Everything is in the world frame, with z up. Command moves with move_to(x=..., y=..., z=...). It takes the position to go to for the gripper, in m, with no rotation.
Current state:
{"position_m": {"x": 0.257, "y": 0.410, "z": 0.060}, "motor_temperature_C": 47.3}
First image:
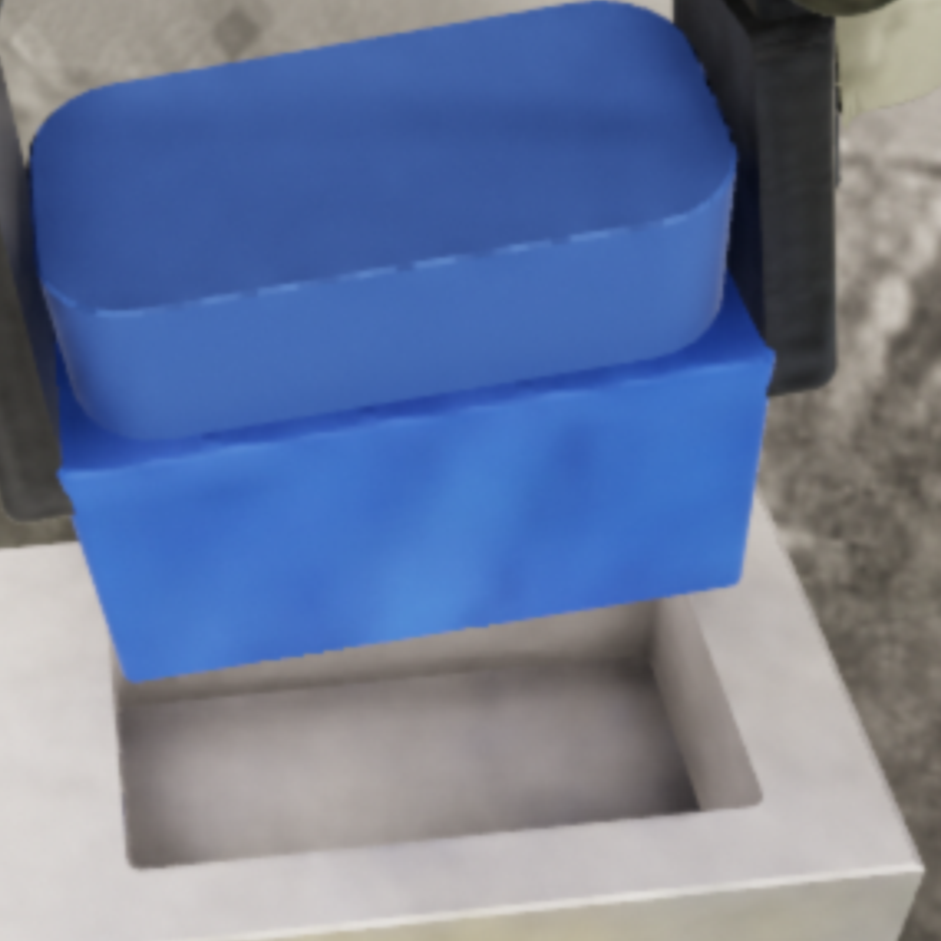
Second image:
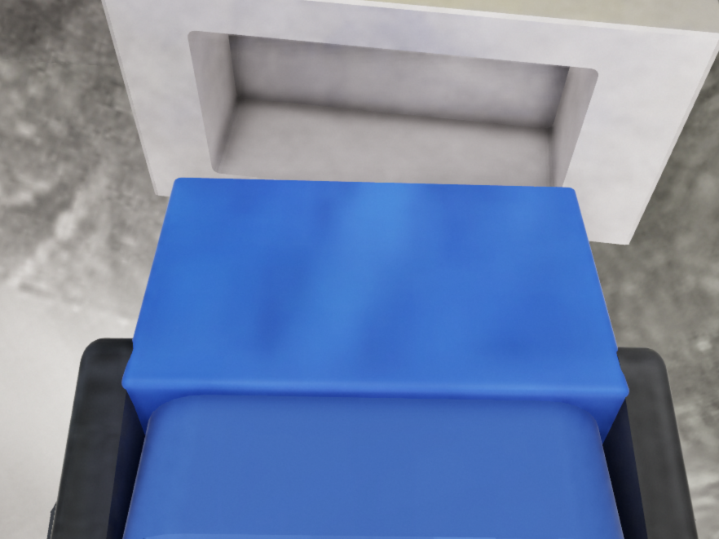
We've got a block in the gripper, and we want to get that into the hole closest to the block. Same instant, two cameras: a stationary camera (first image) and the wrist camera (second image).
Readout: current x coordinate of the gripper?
0.257 m

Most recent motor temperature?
47.3 C
